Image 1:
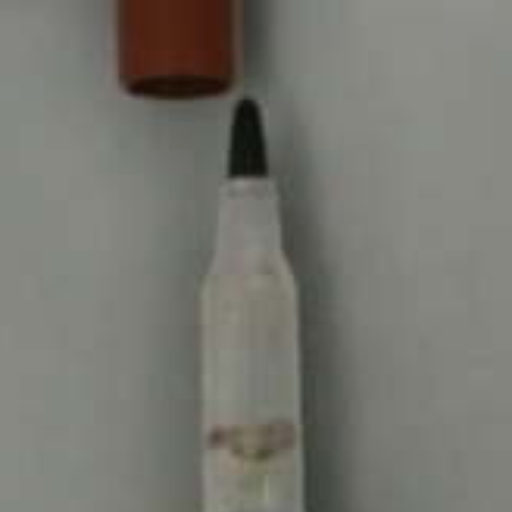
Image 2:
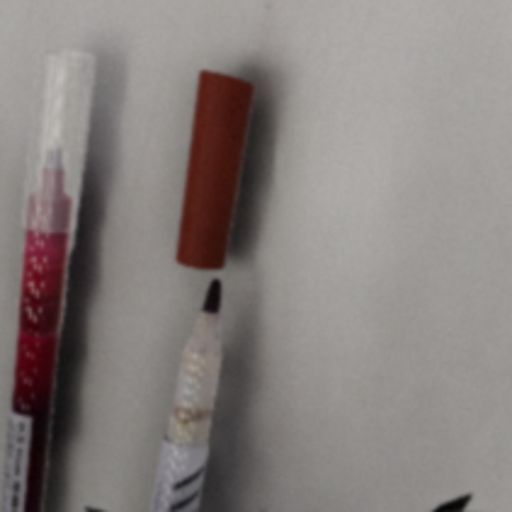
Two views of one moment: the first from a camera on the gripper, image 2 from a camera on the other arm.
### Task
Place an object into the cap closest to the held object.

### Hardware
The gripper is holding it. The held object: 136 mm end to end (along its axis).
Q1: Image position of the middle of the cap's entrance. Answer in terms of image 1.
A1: (178, 88)

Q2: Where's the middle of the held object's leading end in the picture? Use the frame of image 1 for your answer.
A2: (246, 98)

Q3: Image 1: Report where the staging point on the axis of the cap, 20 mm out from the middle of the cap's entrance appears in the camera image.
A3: (184, 318)

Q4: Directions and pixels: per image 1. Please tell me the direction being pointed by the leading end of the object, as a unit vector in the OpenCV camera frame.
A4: [-0.02, -1.00, -0.07]

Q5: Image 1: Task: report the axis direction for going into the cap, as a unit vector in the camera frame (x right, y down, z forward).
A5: [-0.02, -0.99, -0.14]

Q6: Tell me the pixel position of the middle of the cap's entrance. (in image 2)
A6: (200, 264)

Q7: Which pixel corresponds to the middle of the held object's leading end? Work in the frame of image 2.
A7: (216, 279)

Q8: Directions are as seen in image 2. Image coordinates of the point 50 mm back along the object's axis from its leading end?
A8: (175, 499)

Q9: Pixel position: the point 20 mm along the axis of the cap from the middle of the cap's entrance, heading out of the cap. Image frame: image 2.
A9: (187, 351)

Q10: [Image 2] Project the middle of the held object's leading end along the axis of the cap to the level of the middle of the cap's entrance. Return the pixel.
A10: (217, 272)

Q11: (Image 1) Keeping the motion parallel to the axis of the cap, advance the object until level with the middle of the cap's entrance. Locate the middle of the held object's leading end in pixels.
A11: (246, 79)

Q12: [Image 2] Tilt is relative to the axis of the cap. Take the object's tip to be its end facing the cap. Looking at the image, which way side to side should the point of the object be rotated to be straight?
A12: Left

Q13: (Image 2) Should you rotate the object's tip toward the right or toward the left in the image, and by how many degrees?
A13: Toward the left, 2°

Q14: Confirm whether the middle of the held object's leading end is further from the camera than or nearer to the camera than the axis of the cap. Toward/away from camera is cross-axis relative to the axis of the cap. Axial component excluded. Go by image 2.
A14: Nearer

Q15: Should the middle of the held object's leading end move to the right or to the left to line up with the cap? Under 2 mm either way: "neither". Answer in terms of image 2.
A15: Left

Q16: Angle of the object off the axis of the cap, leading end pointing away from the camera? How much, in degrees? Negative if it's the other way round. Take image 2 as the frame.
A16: 4

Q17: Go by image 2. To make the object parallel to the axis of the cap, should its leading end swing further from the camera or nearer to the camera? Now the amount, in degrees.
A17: Nearer, 4 deg

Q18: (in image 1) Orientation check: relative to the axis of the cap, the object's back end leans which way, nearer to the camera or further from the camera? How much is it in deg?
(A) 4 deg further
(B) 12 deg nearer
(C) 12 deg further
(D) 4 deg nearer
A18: D

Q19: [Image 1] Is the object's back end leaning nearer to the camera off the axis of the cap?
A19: Yes

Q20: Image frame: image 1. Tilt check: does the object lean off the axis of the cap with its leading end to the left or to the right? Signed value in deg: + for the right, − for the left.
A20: 0
